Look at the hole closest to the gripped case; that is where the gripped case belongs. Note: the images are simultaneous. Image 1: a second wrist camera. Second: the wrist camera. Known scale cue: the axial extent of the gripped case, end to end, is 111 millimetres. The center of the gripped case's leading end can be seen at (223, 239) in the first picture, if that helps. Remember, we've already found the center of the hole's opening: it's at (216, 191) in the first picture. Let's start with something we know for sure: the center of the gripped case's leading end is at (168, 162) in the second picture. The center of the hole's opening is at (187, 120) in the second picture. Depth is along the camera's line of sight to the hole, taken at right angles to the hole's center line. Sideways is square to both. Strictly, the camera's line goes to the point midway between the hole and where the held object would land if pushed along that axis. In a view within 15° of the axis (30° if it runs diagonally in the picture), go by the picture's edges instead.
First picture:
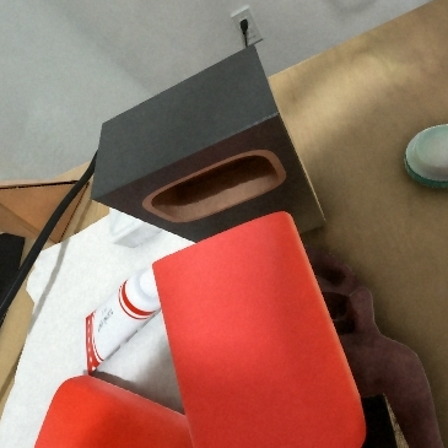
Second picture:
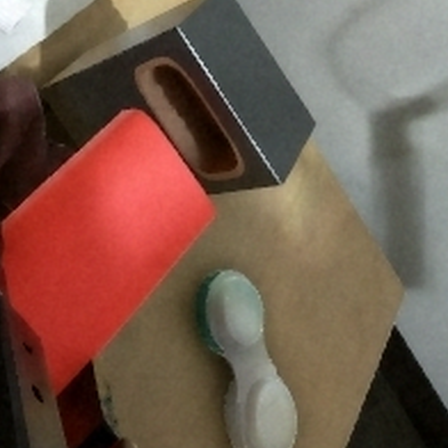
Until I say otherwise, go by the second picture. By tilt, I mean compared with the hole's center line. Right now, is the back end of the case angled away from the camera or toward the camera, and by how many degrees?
Away from the camera, 15 degrees

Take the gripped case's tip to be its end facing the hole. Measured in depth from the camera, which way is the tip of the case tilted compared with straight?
Toward the camera

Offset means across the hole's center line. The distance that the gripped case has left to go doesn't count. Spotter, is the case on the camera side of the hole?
Yes

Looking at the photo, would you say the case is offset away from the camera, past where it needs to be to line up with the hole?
No

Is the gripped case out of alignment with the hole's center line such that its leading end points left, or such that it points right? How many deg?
Right, 5 degrees

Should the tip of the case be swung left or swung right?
It should be swung left.

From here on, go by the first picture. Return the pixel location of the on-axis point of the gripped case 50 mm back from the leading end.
(284, 436)

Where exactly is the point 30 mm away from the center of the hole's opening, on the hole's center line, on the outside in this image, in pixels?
(228, 278)

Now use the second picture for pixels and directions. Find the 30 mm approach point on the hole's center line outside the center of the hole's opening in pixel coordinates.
(138, 180)

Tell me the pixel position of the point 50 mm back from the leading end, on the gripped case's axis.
(41, 293)

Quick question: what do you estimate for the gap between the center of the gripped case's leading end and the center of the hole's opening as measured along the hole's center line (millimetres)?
19.9 mm

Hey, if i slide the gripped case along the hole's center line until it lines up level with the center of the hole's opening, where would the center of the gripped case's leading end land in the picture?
(198, 123)

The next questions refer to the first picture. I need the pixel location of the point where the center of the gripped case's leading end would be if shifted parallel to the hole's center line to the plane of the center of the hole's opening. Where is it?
(215, 184)
